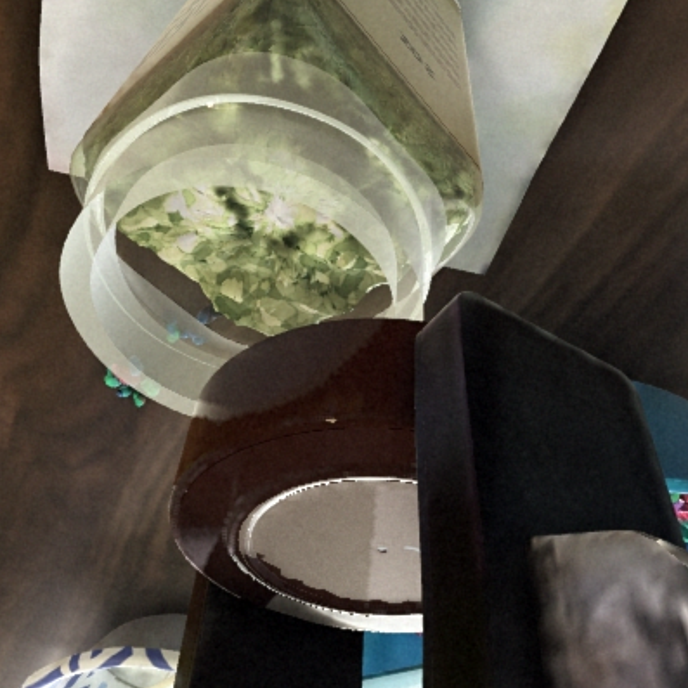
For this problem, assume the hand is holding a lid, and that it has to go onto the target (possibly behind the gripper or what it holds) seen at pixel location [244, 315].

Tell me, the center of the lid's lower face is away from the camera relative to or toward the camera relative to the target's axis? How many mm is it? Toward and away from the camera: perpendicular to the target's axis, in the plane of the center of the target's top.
Away, 14.9 mm
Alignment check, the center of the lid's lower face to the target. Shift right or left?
Left
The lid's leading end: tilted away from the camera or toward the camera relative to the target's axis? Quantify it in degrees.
Toward, 3°
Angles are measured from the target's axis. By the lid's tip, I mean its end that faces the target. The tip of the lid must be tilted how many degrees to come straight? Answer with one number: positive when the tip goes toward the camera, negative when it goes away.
-3°
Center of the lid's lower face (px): (386, 450)
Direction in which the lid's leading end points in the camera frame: [0.04, -0.69, 0.73]
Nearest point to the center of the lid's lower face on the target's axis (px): (238, 338)
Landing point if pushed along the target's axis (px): (387, 427)
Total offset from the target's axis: 23.1 mm
